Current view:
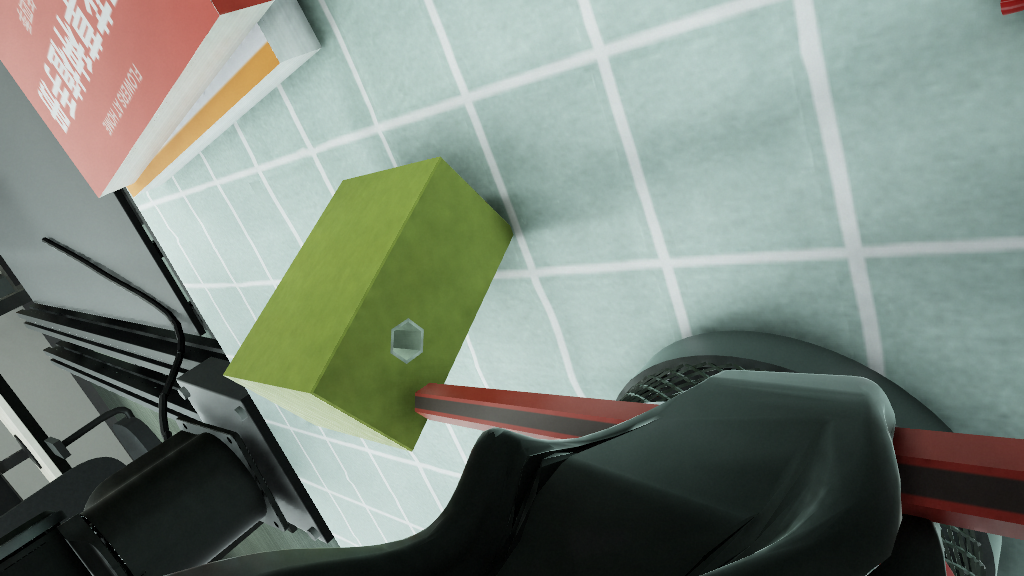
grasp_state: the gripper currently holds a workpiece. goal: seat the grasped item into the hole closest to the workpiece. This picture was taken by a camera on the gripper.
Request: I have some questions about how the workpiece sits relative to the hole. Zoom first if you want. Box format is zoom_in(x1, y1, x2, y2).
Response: zoom_in(300, 220, 580, 500)
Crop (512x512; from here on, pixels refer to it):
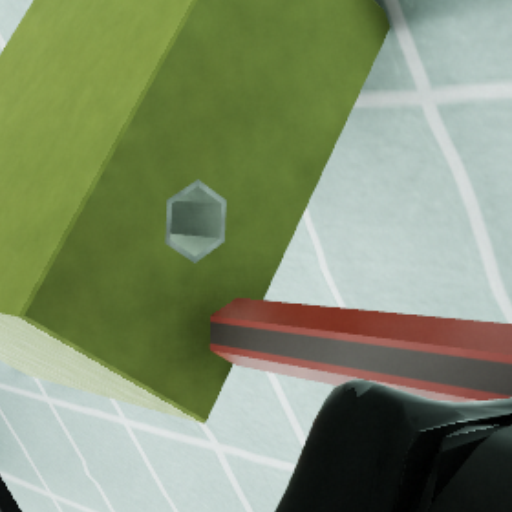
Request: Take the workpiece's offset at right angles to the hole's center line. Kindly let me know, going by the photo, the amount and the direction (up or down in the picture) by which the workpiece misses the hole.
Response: Down, 12.5 mm
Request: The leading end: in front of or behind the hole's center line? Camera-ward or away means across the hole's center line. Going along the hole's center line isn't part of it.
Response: Behind
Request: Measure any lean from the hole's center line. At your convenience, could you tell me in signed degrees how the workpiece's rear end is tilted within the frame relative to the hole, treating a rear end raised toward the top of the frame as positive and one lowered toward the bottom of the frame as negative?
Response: +1.6°
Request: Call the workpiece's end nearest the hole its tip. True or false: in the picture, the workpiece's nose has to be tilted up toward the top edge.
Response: True
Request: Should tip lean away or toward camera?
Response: toward
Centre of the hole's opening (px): (196, 221)
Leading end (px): (236, 331)
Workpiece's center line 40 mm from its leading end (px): (428, 360)
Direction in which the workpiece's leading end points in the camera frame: [-0.54, 0.08, 0.84]
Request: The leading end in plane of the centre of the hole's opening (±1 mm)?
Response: No
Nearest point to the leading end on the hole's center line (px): (231, 223)
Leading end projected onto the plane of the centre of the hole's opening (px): (202, 325)
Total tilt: 12.4°
